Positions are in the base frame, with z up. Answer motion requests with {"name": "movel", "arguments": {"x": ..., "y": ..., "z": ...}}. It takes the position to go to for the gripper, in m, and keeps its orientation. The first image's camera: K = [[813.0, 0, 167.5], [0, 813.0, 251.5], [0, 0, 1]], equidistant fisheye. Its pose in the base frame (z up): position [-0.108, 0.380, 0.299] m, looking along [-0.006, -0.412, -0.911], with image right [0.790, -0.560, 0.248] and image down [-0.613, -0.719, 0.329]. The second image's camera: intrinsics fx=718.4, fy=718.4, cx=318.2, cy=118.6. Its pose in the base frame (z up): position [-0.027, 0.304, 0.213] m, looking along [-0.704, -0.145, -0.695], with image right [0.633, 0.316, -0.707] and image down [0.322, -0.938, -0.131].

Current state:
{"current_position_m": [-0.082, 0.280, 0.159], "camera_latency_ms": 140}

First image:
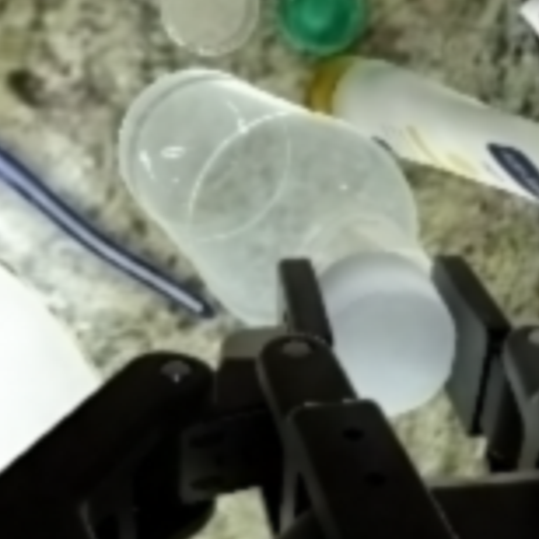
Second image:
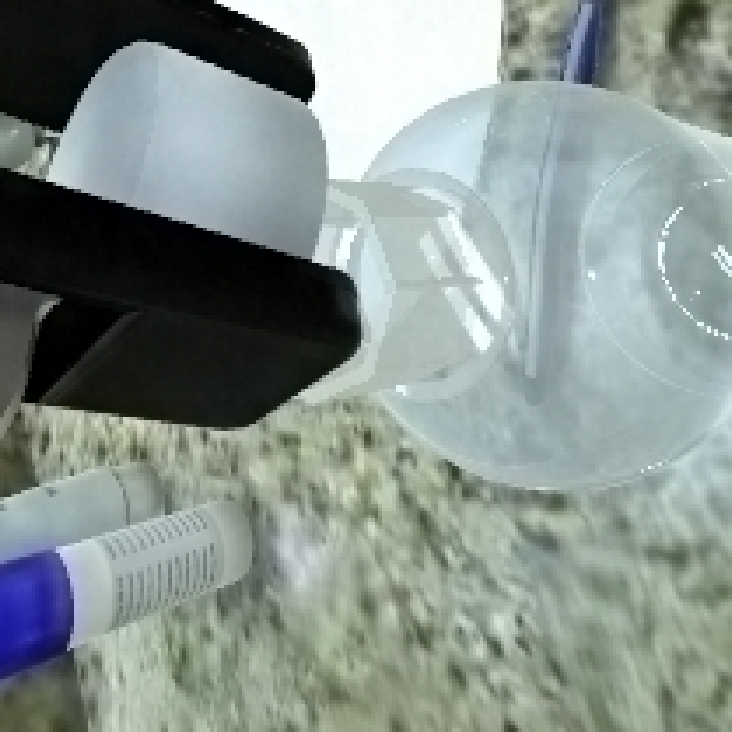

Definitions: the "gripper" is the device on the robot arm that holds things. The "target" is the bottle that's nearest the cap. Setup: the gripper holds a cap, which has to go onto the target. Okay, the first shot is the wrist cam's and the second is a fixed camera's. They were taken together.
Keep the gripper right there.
{"name": "movel", "arguments": {"x": -0.082, "y": 0.280, "z": 0.159}}
